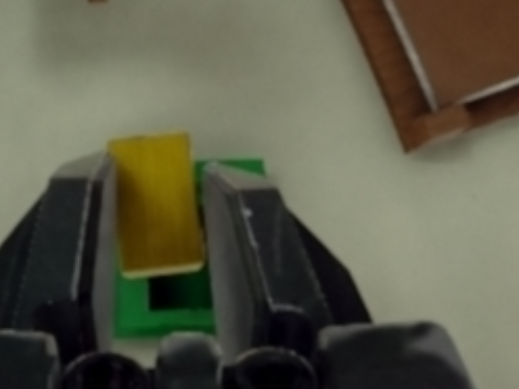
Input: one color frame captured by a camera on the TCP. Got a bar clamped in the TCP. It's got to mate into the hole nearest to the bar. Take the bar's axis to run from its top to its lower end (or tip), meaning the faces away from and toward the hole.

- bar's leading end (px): (155, 212)
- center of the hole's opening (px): (181, 251)
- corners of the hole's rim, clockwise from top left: (142, 195), (216, 192), (221, 309), (145, 311)
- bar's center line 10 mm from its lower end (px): (155, 204)
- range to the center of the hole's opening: 13.8 cm
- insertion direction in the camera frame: [-0.02, 0.26, 0.97]
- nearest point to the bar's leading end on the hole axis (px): (183, 245)
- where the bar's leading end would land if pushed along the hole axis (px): (156, 223)
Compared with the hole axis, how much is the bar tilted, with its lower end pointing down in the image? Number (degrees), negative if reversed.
1
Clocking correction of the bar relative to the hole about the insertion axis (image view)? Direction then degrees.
CW 5 deg
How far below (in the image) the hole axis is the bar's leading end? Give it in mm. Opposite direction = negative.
-6.8
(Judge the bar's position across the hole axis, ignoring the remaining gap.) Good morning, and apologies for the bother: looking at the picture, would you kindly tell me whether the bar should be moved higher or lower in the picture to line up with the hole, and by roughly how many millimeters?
Lower, by 6.8 mm
